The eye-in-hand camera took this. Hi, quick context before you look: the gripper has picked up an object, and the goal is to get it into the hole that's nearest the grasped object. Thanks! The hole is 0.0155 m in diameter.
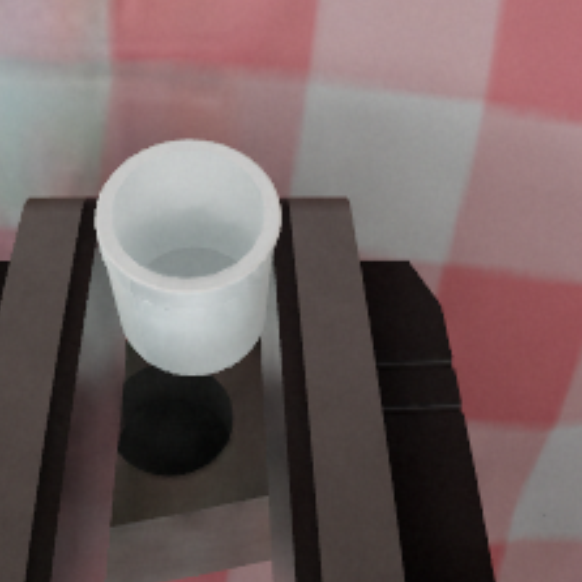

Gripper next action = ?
Swing the object's rear end 5° farther from the camera, pivoting on its leading end. Move the object 4 mm left and 2 mm farther from the camera. Then slide it straight in.
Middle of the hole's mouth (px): (170, 417)
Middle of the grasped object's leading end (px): (193, 312)
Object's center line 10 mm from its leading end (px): (190, 259)
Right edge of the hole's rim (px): (233, 411)
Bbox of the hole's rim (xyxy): [107, 362, 233, 475]
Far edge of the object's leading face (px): (186, 250)
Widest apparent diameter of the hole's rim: 126 px
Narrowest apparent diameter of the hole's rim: 113 px
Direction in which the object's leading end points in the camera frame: [-0.01, 0.43, 0.90]
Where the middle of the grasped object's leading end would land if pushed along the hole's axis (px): (201, 432)
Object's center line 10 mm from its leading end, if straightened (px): (189, 250)
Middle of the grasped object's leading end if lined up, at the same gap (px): (153, 295)
